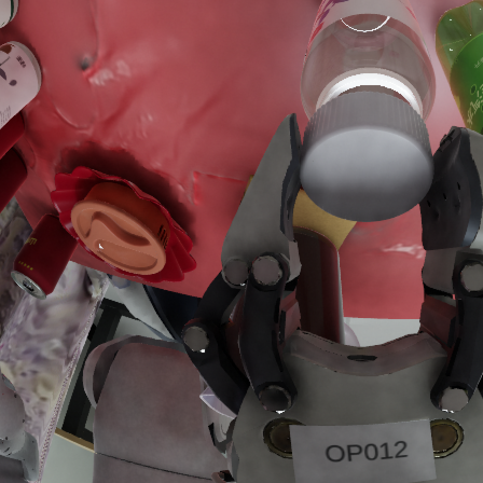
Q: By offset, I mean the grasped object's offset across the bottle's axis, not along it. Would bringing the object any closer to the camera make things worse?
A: Yes
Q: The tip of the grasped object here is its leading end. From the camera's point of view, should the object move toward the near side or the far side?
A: Toward the far side.
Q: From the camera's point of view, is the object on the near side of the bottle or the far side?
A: The near side.
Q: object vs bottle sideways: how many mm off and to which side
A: 1.5 mm, left
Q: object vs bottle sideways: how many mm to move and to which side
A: 1.5 mm, right
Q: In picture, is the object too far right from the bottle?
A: No
